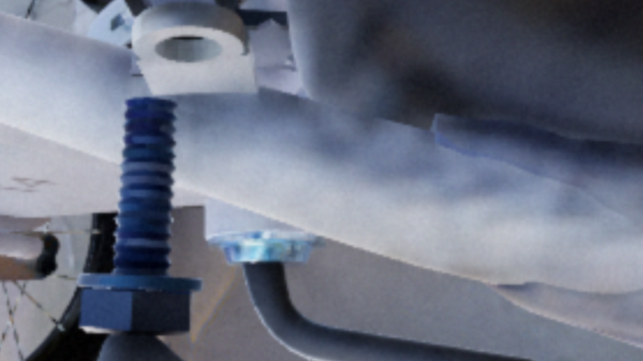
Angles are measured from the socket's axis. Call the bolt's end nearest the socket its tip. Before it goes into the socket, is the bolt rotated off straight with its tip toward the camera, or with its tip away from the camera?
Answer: It's rotated with its tip toward the camera.
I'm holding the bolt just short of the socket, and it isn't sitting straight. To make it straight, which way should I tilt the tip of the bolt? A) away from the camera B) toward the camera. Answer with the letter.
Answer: A
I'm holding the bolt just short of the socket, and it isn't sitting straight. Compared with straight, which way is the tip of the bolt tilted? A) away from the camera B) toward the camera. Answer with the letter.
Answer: B
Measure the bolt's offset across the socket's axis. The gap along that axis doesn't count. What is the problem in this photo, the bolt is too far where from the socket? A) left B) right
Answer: A
